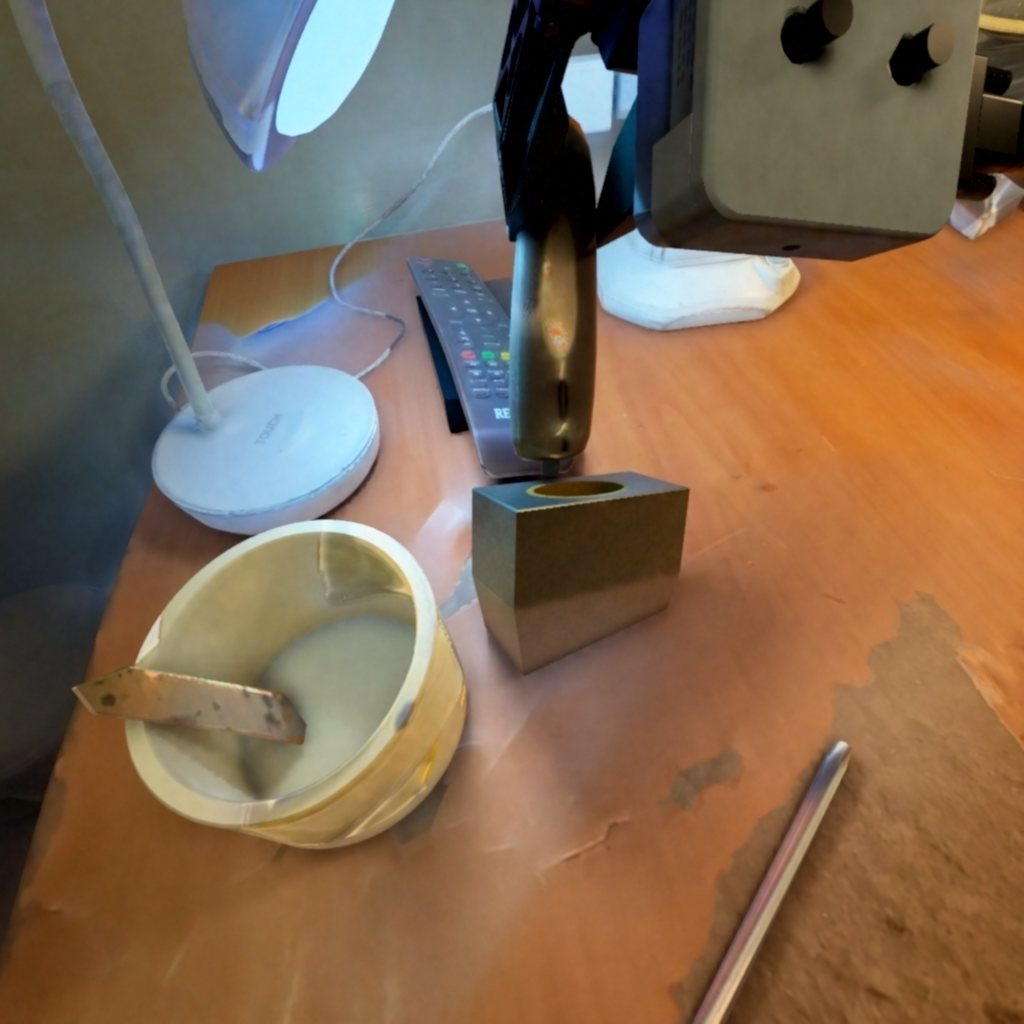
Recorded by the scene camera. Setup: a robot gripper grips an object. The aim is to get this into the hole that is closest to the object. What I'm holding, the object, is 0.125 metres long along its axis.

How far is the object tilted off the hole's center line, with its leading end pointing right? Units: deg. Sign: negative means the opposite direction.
1

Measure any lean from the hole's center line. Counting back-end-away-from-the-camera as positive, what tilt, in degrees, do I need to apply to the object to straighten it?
2 degrees

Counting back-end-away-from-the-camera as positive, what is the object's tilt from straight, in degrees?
-2 degrees

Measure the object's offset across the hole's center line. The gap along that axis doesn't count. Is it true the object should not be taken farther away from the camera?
Yes

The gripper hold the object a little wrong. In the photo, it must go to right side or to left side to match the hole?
Right side

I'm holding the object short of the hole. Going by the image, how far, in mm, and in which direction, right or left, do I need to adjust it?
11.6 mm, right
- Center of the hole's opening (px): (579, 488)
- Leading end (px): (550, 474)
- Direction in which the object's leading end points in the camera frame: [-0.01, 0.95, 0.31]
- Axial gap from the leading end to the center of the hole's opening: 1.8 mm
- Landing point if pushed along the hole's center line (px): (550, 478)
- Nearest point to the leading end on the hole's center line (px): (579, 483)
